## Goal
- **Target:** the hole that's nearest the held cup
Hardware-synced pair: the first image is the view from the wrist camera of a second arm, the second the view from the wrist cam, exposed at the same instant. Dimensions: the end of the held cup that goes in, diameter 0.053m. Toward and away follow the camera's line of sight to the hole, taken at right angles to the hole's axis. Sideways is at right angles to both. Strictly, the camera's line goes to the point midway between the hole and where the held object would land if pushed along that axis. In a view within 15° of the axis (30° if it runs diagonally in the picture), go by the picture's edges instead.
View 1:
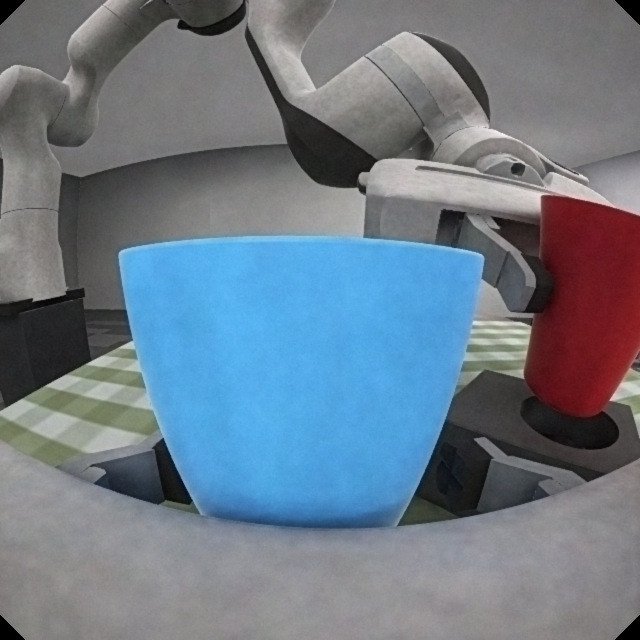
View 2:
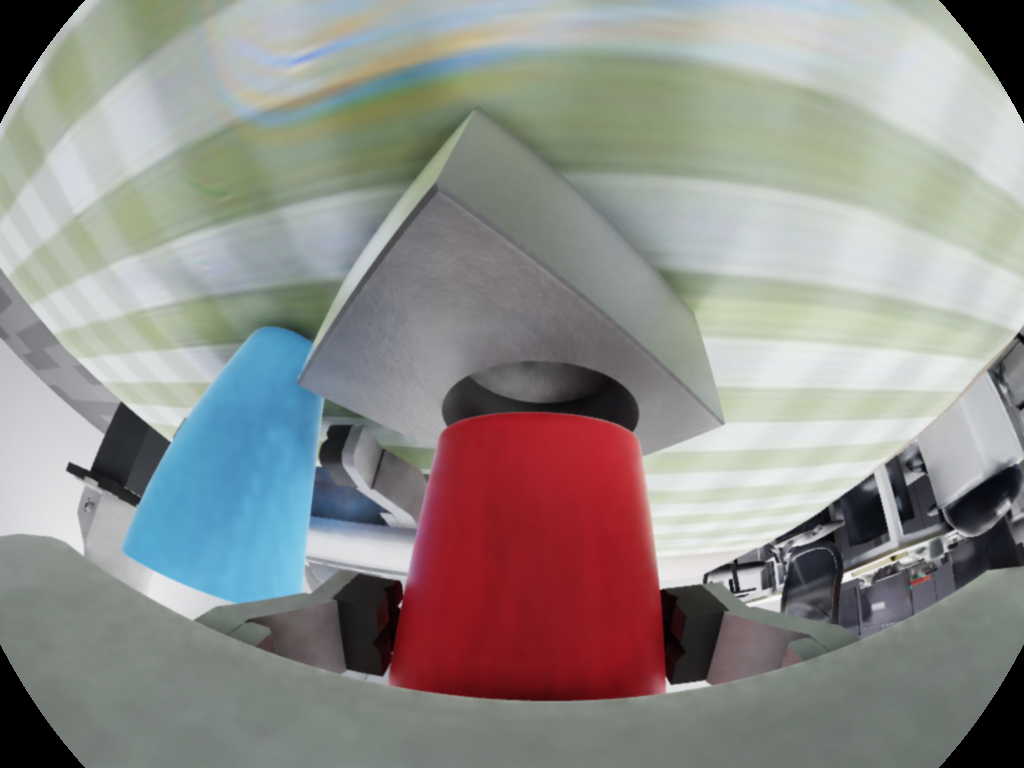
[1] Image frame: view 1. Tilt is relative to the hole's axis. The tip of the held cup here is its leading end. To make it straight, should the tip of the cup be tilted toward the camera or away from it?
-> The tip should be tilted 9° toward the camera.
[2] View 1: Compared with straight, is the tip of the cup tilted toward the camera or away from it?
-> The tip is tilted 9° away from the camera.
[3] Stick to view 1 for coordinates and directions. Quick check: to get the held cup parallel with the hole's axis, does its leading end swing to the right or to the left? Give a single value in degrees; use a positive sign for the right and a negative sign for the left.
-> 9
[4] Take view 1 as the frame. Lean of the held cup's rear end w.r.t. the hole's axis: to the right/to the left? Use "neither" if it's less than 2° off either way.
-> right
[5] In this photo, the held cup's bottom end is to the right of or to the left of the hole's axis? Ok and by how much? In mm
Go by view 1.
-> 7.9 mm left
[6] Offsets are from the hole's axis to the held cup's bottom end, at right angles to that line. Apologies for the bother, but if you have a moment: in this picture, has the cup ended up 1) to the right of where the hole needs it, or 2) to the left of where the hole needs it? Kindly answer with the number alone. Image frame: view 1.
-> 2
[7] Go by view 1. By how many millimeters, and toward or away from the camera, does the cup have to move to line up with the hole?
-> 7.2 mm toward the camera.
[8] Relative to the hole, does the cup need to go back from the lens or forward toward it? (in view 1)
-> Forward toward the lens, 7.2 mm.
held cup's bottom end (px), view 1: (564, 387)
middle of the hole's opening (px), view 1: (570, 418)
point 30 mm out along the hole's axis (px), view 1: (587, 356)
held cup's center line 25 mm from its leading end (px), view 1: (582, 340)
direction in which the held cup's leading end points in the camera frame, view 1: [-0.01, 0.91, 0.41]
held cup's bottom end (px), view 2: (539, 441)
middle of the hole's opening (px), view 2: (540, 423)
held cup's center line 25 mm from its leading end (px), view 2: (535, 547)
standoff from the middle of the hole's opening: 11.1 mm
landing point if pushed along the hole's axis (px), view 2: (540, 402)
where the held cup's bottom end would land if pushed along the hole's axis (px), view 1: (558, 408)
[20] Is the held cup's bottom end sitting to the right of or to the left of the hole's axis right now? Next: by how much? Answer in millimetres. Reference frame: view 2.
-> 0.0 mm
